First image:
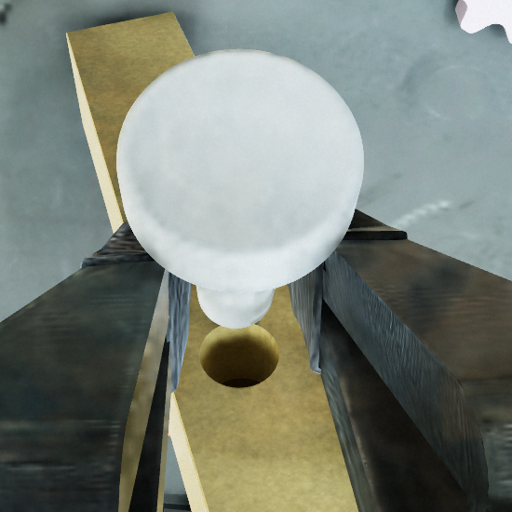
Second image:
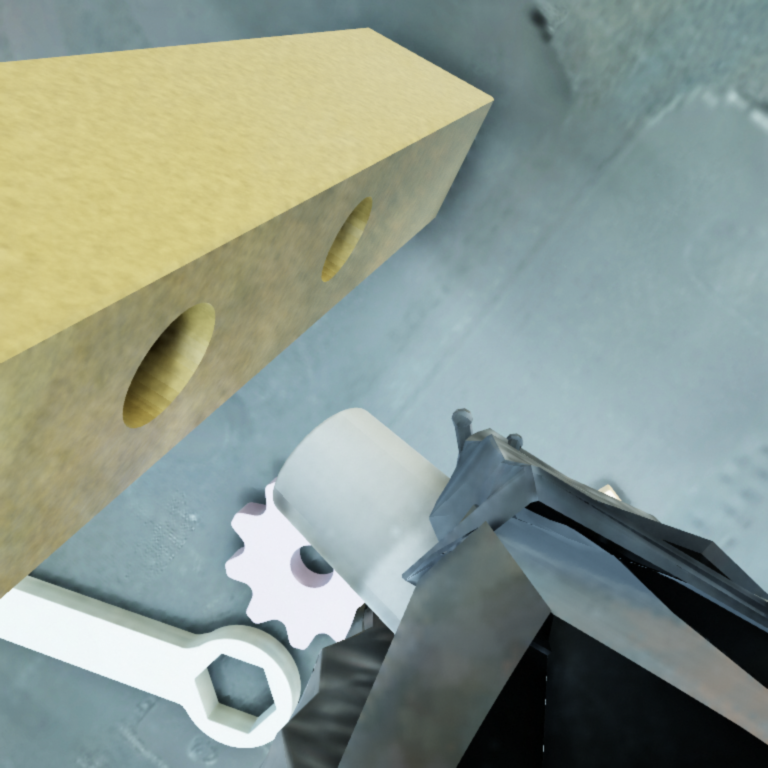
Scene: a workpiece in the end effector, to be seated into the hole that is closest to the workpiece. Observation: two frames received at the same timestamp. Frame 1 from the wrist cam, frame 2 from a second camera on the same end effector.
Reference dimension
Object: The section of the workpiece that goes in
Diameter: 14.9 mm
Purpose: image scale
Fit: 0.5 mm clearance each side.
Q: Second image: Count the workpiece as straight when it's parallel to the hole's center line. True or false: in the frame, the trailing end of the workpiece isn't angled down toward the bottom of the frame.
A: False
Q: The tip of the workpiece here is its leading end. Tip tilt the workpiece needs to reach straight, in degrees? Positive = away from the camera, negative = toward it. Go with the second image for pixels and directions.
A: -18.0°
